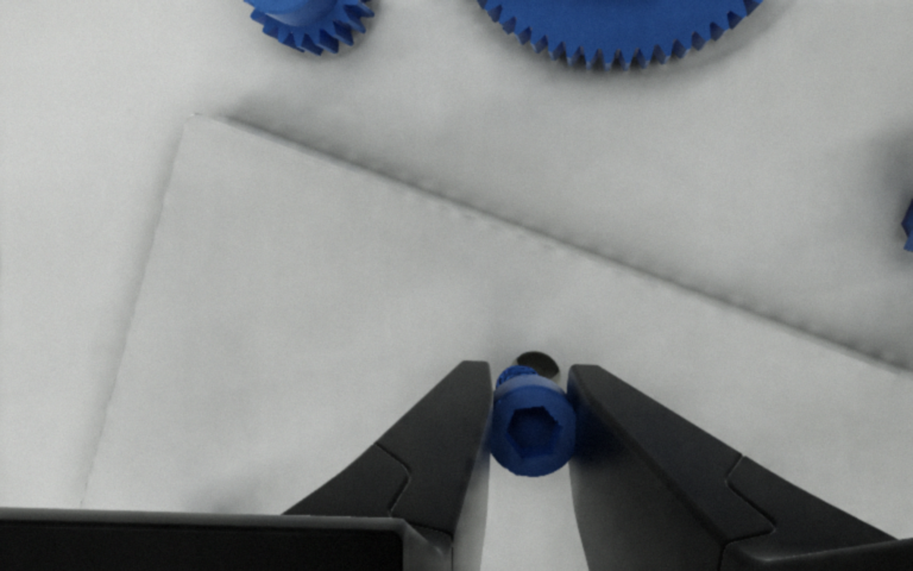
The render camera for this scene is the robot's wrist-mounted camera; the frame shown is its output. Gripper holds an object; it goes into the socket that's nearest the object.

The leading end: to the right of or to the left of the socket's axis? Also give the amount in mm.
1.9 mm left
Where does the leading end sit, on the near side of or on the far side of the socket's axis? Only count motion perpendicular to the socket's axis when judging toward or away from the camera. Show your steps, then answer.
Leading end at (519, 387), socket at (534, 377)
Gap along the axis ≈ 1.9 mm
Pushed straight in, it lands at (520, 384)
Its miss has a component of 11.7 px to the far side
Scale that way ≈ 5.54 px/mm
Offset = 11.7 / 5.54 = 2.1 mm
Answer: far side
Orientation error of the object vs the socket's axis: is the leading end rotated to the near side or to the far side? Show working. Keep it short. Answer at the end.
Leading end at (519, 387)
20 mm back along its center line: (529, 416)
If it were straight, that would be at (505, 424)
The difference has a component of 14.2 px to the near side
At about 6.54 px/mm, that's 14.2 / 6.54 = 2.2 mm
Its rear end leans asin(2.2 / 20) = 6° that way, so its leading end points to the far side
Answer: far side
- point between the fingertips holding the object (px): (519, 397)
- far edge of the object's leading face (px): (512, 410)
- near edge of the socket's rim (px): (542, 353)
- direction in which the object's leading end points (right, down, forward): [0.01, -0.08, 1.00]
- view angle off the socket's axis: 16°
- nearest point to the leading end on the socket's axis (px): (533, 379)
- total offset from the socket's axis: 2.9 mm
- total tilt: 10°
